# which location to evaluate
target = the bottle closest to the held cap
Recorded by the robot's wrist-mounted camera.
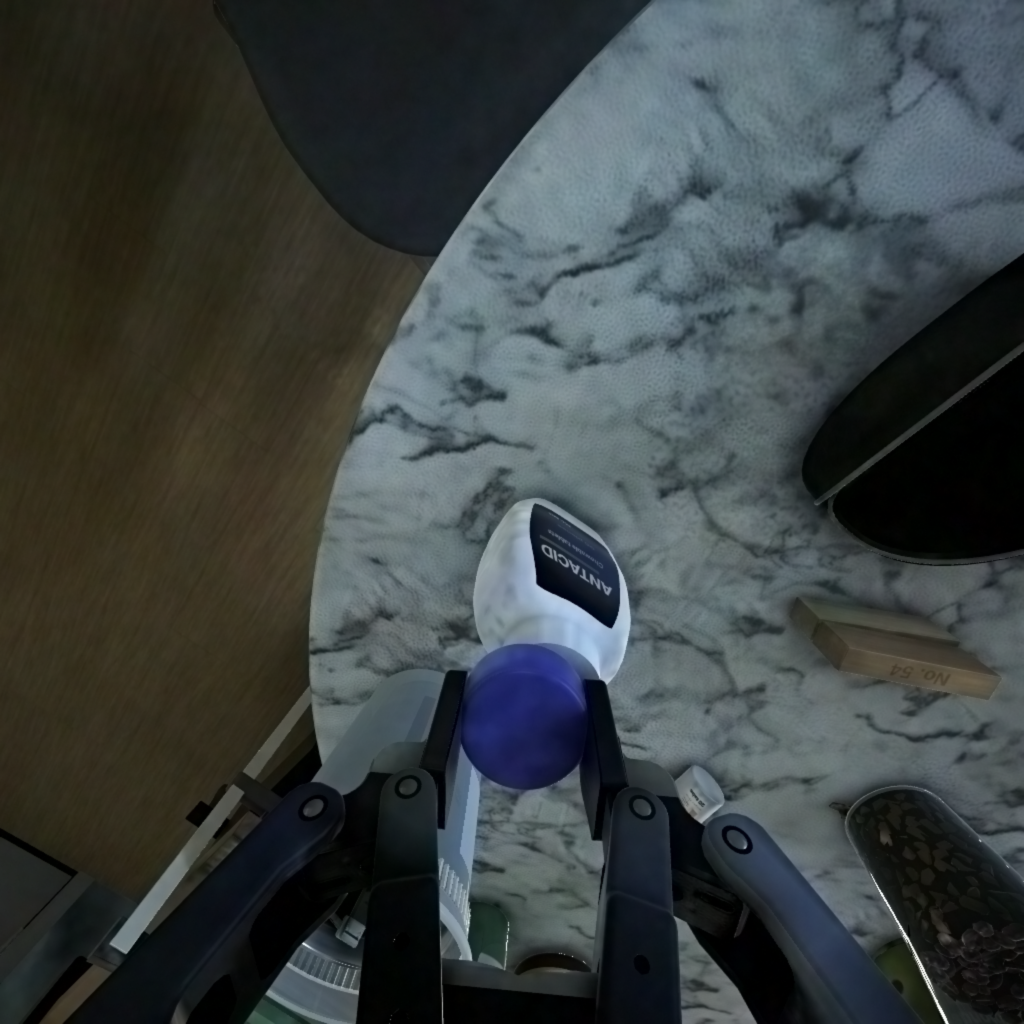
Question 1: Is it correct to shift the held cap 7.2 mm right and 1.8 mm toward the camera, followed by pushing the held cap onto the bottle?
No. Tilt the held cap's tail end 3° left and 10° away from the camera, pivoting on its leading end. Then make that move, and slide it straight on.
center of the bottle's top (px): (547, 690)
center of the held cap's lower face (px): (524, 701)
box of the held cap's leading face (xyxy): [464, 643, 585, 757]
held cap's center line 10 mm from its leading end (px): (524, 720)
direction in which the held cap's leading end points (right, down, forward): [0.04, -0.14, 0.99]
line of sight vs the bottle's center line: 40°
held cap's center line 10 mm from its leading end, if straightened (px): (521, 725)
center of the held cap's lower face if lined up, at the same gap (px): (547, 699)
